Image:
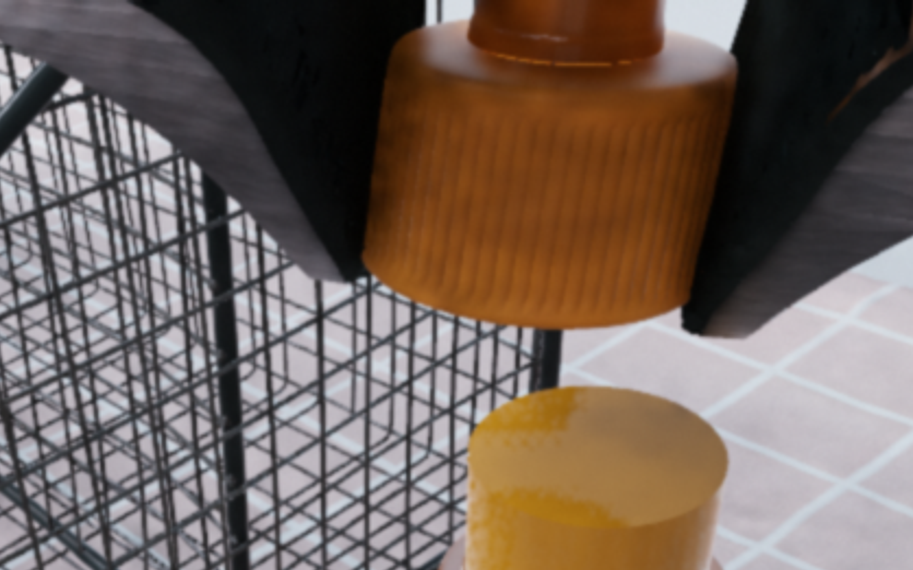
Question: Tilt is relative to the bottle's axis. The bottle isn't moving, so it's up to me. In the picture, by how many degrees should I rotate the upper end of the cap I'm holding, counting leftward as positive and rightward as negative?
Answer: 6°
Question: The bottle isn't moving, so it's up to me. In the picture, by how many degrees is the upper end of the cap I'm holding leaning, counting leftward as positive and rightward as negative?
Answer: -6°
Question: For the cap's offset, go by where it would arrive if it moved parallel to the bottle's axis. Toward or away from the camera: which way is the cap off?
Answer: Away from the camera
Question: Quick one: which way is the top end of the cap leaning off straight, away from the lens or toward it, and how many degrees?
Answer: Away from the lens, 7°
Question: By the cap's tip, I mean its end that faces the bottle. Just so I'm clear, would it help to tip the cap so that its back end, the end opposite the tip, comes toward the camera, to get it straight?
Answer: Yes
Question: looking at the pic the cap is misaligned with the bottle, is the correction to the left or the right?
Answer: to the right
